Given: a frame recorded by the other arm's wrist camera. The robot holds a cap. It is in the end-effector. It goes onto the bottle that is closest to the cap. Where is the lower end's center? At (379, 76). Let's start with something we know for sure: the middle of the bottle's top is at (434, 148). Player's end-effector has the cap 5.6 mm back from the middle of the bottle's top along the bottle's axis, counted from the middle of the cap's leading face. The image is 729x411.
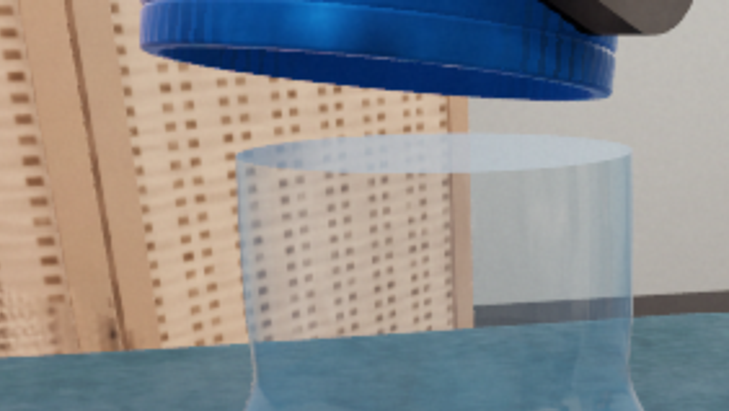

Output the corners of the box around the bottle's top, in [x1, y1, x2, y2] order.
[236, 129, 633, 173]
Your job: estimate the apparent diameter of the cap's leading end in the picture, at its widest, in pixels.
473 px
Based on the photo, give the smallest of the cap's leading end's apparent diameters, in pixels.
33 px
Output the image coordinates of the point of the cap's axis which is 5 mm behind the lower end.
(383, 15)
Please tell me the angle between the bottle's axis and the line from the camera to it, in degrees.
84°
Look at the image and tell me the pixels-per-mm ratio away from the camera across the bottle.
1.3
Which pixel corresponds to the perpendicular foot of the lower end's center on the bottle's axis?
(432, 79)
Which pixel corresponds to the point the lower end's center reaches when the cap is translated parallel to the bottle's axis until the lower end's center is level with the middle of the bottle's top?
(383, 143)
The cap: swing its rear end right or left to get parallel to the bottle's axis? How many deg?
Left, 6°
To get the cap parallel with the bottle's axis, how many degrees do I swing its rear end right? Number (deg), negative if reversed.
-6
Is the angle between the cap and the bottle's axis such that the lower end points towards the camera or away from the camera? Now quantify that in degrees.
Towards, 7°
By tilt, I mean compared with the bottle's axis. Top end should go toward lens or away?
toward
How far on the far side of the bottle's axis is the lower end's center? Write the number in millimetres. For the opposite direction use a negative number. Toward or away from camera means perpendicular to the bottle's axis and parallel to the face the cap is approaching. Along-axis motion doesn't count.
5.7
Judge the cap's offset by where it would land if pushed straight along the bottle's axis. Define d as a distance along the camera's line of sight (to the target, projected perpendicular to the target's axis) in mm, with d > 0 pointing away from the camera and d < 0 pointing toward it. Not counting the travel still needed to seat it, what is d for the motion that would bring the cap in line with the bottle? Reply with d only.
-5.7
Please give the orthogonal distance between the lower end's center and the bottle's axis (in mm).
7.2 mm
